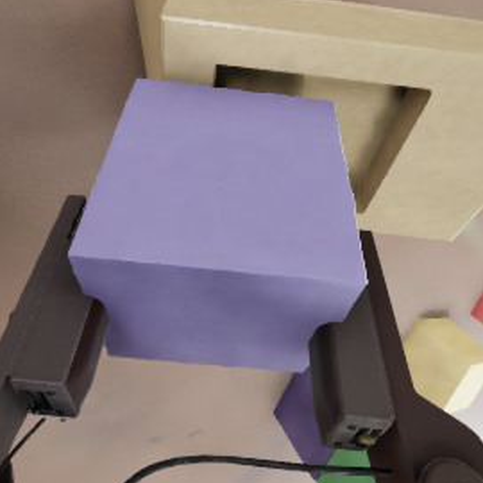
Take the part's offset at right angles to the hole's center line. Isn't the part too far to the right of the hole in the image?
No
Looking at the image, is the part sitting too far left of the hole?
Yes
